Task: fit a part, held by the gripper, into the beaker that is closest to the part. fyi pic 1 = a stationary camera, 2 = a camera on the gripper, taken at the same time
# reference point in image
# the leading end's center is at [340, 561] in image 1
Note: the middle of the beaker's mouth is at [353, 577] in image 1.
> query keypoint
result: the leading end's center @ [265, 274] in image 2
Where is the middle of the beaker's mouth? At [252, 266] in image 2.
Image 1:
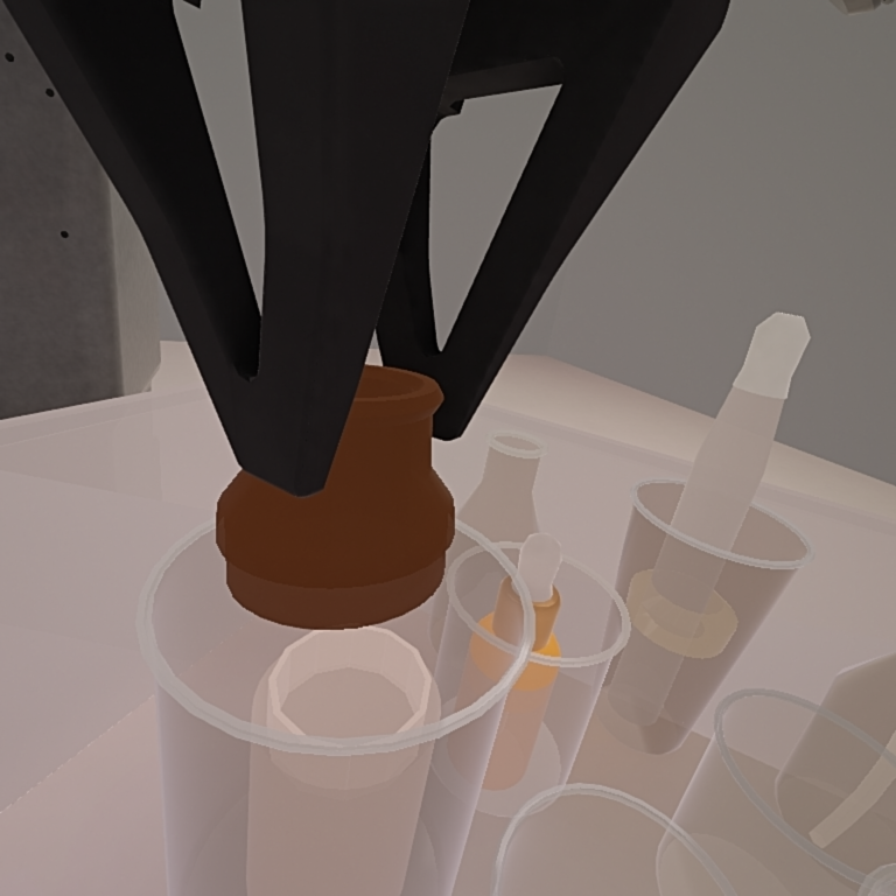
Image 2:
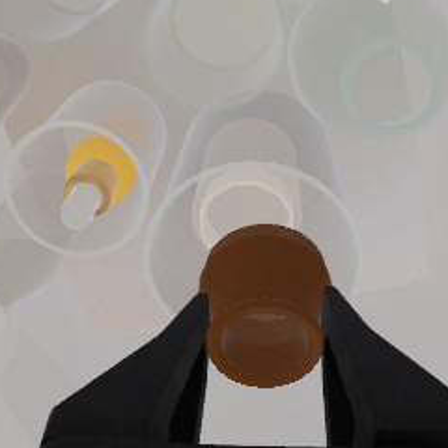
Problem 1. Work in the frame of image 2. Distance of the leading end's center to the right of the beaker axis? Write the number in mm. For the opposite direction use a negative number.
4.1
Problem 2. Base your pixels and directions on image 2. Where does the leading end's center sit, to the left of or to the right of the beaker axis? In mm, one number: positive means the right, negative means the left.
4.1
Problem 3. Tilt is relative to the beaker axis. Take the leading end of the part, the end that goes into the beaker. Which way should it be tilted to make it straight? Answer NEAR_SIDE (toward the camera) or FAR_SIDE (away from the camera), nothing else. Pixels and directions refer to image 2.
FAR_SIDE
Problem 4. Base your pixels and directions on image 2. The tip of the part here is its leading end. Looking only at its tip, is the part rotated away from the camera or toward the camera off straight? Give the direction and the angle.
Toward the camera, 6°
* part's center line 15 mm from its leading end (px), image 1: [341, 485]
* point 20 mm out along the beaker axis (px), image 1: [364, 485]
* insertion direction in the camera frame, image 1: [-0.16, 0.92, 0.36]
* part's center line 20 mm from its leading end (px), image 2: [265, 316]
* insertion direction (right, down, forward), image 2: [0.08, -0.58, 0.81]
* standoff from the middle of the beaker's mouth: 5.6 mm
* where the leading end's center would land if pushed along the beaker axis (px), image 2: [265, 265]
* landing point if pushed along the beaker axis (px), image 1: [337, 586]
